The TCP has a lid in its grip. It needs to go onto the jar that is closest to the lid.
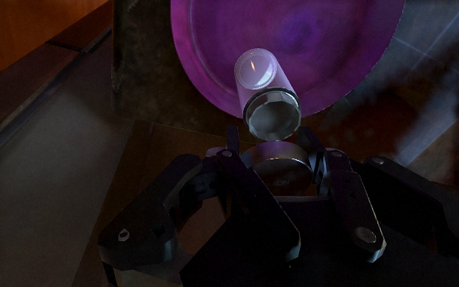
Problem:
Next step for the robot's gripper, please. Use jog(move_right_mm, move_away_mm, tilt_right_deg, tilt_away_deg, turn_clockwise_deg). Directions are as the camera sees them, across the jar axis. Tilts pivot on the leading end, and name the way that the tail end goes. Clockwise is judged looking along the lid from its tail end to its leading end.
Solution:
jog(10.6, -2.9, 4, -4, 0)
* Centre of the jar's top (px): [275, 122]
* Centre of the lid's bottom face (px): [271, 166]
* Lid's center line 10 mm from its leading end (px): [274, 179]
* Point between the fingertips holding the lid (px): [265, 138]
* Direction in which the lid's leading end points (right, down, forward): [-0.02, -0.71, 0.70]
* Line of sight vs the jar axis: 38°
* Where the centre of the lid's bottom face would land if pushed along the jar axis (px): [261, 130]
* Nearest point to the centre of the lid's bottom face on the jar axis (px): [288, 157]
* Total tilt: 6°
